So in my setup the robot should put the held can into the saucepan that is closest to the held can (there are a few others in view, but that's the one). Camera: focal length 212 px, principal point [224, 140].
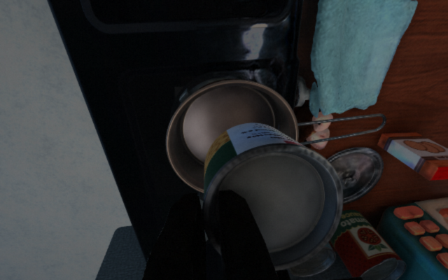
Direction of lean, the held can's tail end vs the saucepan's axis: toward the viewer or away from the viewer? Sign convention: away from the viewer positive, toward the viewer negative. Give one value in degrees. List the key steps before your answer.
Leading end at [250, 167]
50 mm back along its center line: [271, 206]
If it were straight, that would be at [271, 226]
The difference has a component of 16.2 px toward the viewer
At about 1.34 px/mm, that's 16.2 / 1.34 = 12.1 mm
Its tail end leans asin(12.1 / 50) = 14° that way, so its leading end points away from the viewer
=> -14
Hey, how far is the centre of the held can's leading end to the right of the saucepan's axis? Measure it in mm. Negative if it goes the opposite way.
7.0
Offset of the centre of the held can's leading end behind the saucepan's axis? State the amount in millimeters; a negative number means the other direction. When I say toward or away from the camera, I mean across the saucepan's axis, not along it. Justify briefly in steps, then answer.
Leading end at [250, 167], saucepan at [233, 146]
Gap along the axis ≈ 11.8 mm
Pushed straight in, it lands at [247, 158]
Its miss has a component of 15.8 px away from the viewer
Scale that way ≈ 1.11 px/mm
Offset = 15.8 / 1.11 = 14.2 mm
=> 14.2
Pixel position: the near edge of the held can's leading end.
[236, 125]
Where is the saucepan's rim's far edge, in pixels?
[248, 190]
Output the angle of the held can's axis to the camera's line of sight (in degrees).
25
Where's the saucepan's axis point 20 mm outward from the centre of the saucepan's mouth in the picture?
[238, 162]
